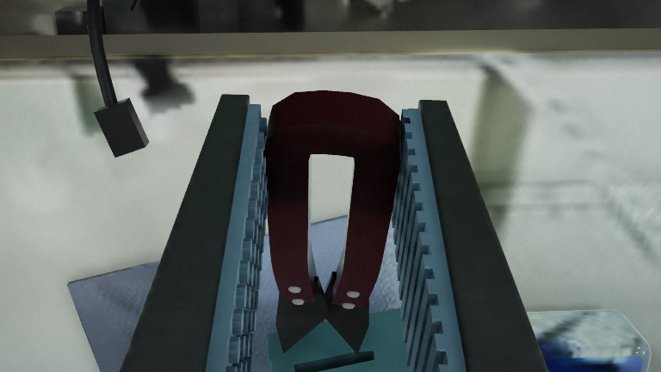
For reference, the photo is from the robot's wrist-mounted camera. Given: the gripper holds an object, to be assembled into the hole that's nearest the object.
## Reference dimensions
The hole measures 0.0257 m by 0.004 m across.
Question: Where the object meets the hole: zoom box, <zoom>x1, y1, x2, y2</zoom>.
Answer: <zoom>200, 142, 430, 372</zoom>
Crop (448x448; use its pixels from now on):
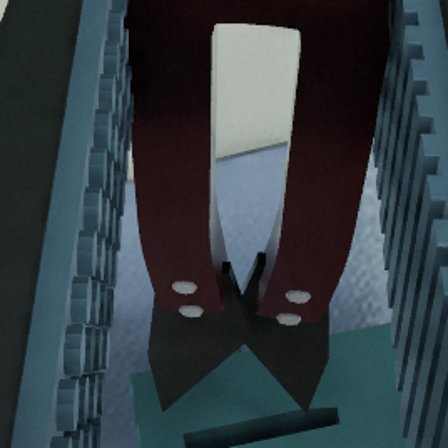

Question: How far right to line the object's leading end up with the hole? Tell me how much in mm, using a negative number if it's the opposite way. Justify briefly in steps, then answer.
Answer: Leading end at [235, 408], hole at [261, 429]
Gap along the axis ≈ 13.7 mm
Pushed straight in, it lands at [239, 441]
Its miss has a component of 23.6 px left
Scale that way ≈ 6.14 px/mm
Offset = 23.6 / 6.14 = 3.8 mm
Final answer: 3.8

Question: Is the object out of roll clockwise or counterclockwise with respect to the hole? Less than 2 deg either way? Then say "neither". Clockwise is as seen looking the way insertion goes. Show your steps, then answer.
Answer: Across its leading end, its midline runs from [162, 408] to [307, 408]
Matched to the hole, that would run from [163, 420] to [306, 395]
So it's rolled about 10° clockwise
Final answer: Clockwise

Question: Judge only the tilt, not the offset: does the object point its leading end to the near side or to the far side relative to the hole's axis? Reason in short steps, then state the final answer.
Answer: If it were straight, the object would be seen about 23° from end-on
It's seen about 20° from end-on
Its back end leans 23 - 20 = 3° to the near side, so its leading end points to the far side
Final answer: Far side

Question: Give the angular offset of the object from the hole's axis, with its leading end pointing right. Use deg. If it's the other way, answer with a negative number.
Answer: -4

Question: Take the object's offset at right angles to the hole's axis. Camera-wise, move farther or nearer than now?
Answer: Farther

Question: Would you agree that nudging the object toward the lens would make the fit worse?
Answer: Yes
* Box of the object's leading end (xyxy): [162, 402, 307, 414]
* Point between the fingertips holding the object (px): [256, 41]
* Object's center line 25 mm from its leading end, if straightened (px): [226, 336]
